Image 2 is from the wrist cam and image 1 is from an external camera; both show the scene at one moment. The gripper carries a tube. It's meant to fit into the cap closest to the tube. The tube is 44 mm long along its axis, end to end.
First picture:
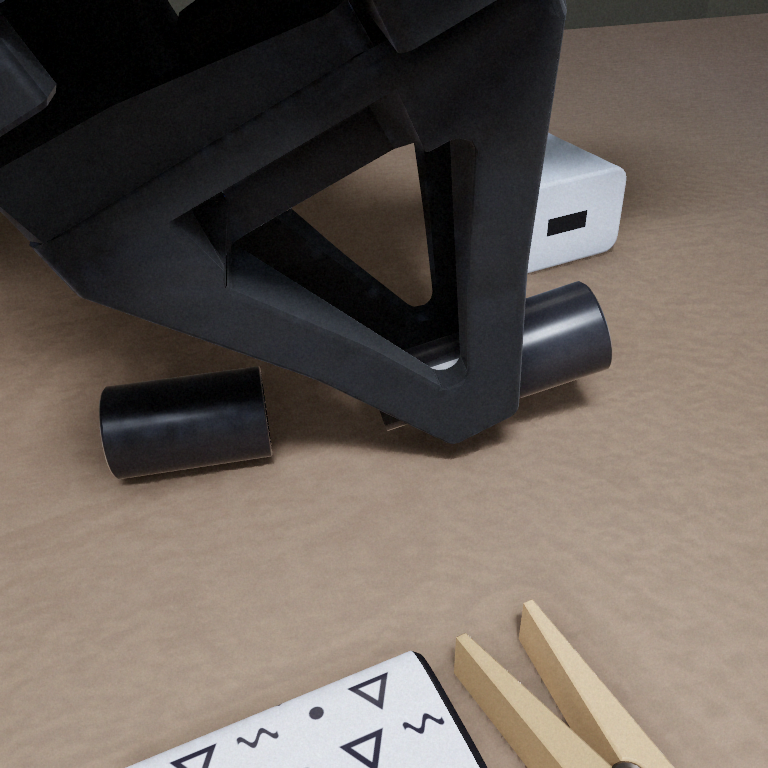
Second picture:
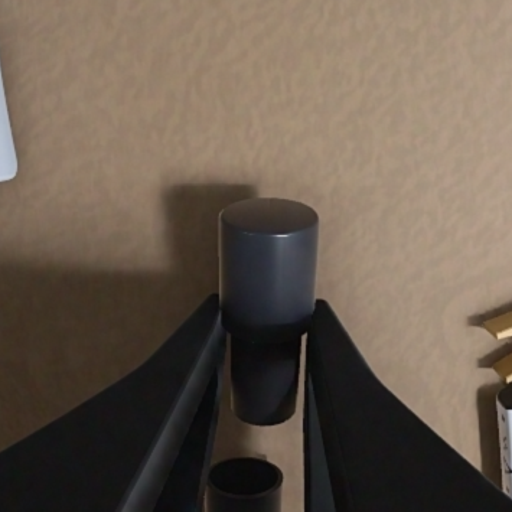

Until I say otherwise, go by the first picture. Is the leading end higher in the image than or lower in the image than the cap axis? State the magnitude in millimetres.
lower, 0.4 mm
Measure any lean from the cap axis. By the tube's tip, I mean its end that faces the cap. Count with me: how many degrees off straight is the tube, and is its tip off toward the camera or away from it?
9 degrees, away from the camera.
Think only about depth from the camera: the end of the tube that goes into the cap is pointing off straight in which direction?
Away from the camera
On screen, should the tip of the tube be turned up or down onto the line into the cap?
up
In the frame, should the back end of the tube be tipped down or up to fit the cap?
down
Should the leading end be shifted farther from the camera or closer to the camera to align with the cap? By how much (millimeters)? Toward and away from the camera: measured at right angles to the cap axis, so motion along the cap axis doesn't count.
farther, 5.0 mm
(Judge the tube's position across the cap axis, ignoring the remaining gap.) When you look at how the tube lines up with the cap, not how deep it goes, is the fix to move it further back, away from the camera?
Yes
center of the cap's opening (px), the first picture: (266, 410)
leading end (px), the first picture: (376, 397)
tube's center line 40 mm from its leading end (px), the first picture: (576, 330)
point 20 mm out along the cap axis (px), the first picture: (368, 396)
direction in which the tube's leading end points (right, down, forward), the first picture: [-0.95, 0.32, 0.02]
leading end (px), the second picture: (263, 404)
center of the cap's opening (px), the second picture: (243, 475)
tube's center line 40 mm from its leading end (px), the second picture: (269, 232)
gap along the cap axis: 20.9 mm
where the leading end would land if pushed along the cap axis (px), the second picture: (261, 483)
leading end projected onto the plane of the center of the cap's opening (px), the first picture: (266, 412)
